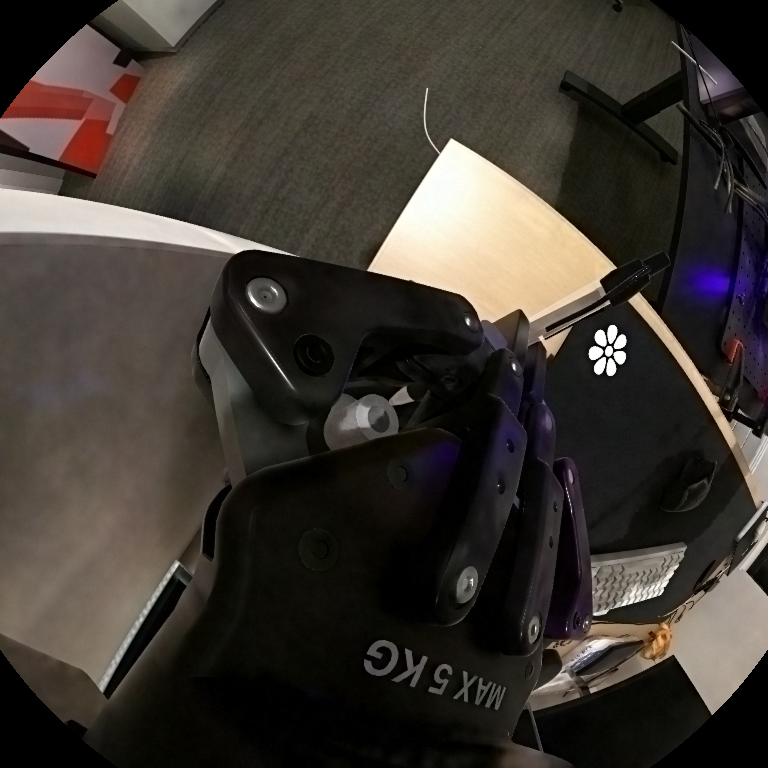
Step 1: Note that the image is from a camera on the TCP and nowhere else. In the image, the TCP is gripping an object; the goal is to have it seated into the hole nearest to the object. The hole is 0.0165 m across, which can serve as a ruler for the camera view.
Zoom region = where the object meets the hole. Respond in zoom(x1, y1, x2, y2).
zoom(310, 350, 440, 480)
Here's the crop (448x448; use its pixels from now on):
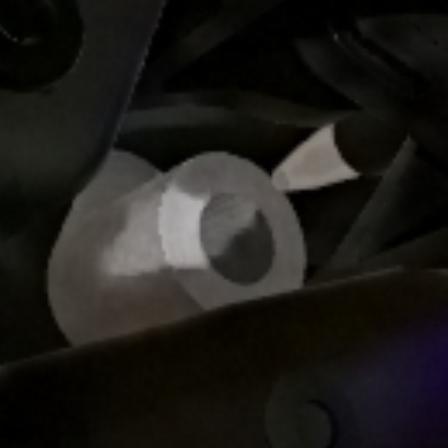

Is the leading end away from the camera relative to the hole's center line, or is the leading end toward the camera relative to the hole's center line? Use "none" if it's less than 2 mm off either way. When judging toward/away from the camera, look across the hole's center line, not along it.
Toward

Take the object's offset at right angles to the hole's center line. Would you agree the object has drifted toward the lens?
Yes
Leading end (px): (280, 180)
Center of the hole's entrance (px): (237, 238)
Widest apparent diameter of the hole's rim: 96 px
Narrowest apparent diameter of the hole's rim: 71 px
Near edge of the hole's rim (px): (204, 254)
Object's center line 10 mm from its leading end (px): (325, 158)
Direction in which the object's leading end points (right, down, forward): [-0.64, 0.36, 0.68]
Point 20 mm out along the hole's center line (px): (314, 203)
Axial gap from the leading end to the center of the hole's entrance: 22.9 mm
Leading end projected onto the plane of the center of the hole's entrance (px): (192, 223)
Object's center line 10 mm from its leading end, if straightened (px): (324, 159)
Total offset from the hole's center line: 9.6 mm
